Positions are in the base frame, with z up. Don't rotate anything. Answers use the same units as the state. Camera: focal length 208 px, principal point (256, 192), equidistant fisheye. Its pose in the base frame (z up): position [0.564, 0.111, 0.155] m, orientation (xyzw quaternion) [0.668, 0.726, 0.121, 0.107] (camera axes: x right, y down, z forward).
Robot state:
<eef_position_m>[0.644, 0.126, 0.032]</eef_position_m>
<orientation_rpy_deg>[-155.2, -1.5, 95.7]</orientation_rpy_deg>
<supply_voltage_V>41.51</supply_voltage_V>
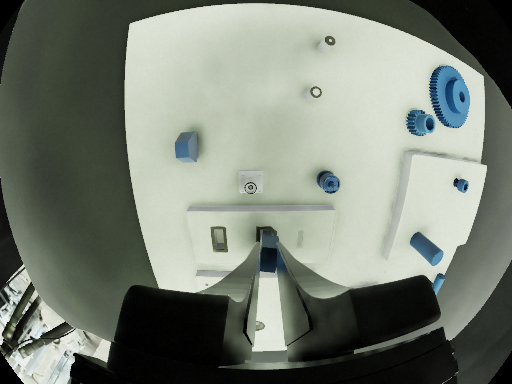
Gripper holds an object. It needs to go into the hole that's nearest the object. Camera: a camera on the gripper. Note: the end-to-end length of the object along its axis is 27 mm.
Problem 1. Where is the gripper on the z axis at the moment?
0.032 m

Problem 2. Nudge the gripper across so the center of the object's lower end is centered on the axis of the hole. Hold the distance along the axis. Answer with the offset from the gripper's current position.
[0.000, 0.000, 0.000]

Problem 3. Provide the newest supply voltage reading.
41.51 V
